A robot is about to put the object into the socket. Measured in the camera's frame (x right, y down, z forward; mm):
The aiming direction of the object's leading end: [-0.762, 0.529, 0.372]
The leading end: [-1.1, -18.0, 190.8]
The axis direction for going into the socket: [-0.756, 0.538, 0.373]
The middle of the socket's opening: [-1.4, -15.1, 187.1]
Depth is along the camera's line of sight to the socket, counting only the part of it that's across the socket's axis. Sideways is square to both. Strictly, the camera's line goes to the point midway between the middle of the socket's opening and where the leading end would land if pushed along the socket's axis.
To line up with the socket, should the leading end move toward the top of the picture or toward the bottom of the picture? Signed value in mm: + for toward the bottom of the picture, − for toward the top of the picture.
2
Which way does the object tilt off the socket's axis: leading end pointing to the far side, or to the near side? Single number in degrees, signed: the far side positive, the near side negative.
0
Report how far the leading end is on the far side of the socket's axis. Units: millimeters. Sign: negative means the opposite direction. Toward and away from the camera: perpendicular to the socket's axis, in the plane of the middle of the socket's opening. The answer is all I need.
4
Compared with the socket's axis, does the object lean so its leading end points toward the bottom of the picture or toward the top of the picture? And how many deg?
up, 1 deg
